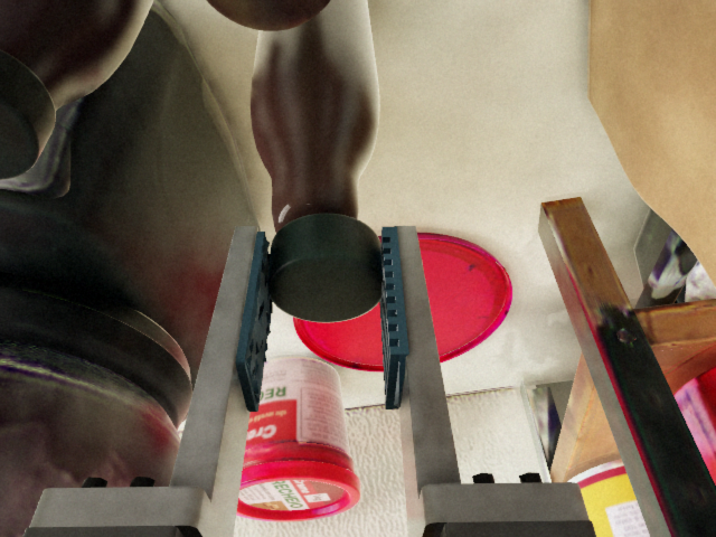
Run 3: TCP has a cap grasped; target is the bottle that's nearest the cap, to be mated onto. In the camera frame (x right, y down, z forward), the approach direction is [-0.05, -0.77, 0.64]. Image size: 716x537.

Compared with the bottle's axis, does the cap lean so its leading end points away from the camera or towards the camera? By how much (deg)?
2 degrees towards
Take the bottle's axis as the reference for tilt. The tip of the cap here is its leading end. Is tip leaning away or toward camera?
toward
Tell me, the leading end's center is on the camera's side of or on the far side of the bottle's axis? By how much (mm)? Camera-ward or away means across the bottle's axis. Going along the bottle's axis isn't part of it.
3 mm to the camera's side
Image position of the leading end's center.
(326, 250)
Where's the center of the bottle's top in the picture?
(315, 231)
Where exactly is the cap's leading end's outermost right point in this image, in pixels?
(381, 250)
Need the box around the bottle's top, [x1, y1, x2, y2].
[280, 206, 350, 254]
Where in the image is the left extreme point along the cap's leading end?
(270, 250)
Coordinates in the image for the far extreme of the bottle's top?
(315, 255)
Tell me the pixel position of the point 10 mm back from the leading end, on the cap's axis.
(326, 278)
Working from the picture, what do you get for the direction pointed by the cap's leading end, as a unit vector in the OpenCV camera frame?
[-0.04, -0.79, 0.61]
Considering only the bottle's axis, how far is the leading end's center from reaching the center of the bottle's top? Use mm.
11 mm
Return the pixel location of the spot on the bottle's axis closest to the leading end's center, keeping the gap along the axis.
(315, 258)
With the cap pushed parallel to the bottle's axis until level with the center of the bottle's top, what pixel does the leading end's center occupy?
(326, 223)
